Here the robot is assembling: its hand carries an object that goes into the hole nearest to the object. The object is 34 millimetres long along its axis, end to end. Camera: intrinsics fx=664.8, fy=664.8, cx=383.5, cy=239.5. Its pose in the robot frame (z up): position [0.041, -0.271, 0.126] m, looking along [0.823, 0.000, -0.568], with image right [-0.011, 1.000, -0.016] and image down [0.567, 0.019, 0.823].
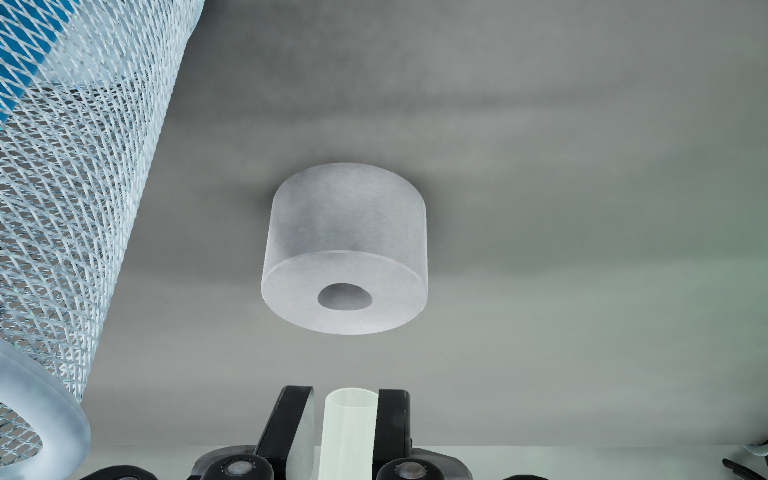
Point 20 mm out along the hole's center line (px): (341, 362)
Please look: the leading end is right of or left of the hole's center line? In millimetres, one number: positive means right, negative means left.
4.2
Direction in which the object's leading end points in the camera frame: [0.04, -0.83, 0.55]
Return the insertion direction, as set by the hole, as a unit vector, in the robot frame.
[0.00, 0.00, -1.00]
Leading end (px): (355, 398)
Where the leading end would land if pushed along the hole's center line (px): (359, 289)
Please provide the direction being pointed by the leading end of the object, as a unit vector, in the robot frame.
[-0.02, 0.02, -1.00]
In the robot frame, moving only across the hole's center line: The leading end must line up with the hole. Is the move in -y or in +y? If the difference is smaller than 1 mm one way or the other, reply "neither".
-y
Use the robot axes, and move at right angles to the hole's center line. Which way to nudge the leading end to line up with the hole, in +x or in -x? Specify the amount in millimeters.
+x, 5.1 mm
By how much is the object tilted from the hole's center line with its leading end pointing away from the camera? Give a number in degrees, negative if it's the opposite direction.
-1
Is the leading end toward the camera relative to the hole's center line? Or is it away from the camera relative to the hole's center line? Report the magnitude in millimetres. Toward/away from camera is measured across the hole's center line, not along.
Toward, 5.3 mm
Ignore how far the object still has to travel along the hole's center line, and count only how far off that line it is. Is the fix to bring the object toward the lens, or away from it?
Away from the lens, 5.3 mm.
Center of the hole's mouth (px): (344, 297)
